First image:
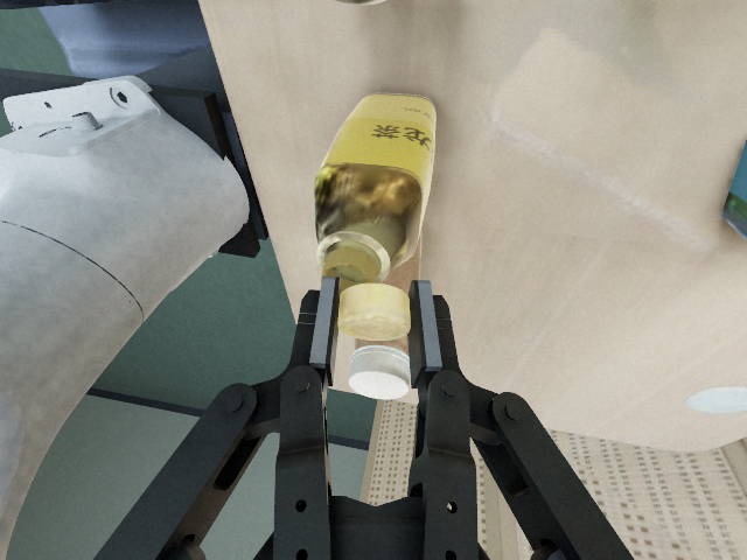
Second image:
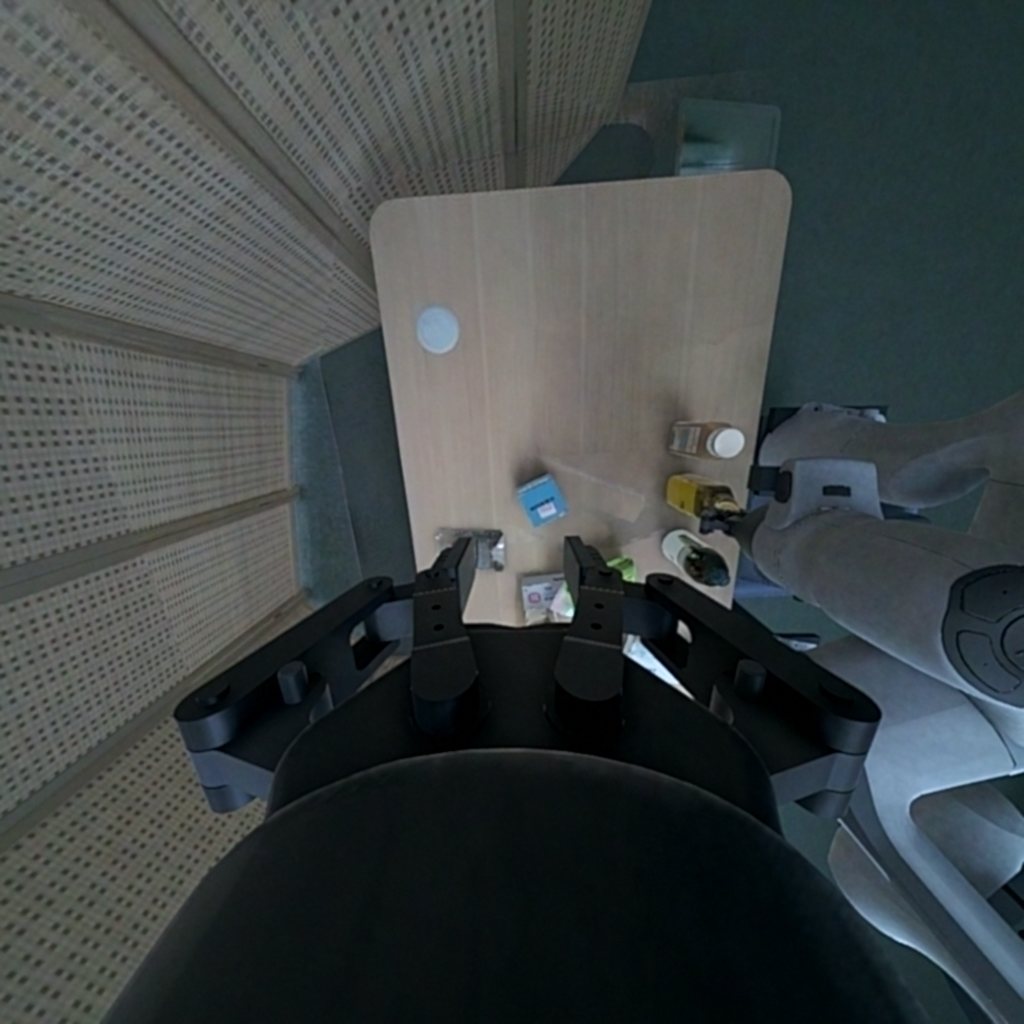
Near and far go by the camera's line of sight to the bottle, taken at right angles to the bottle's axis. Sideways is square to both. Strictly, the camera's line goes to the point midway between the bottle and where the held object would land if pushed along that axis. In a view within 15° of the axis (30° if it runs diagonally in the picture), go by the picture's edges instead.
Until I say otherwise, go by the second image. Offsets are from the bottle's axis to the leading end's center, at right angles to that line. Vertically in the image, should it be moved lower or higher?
Higher
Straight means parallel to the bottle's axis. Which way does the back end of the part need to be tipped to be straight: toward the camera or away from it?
The back end needs to be tipped away from the camera.
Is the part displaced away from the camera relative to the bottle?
No
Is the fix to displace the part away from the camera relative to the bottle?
Yes
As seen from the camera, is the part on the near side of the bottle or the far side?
near
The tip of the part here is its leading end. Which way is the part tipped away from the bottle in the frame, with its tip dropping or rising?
dropping
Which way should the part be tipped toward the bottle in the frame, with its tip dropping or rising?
rising
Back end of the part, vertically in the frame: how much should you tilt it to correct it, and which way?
9°, down
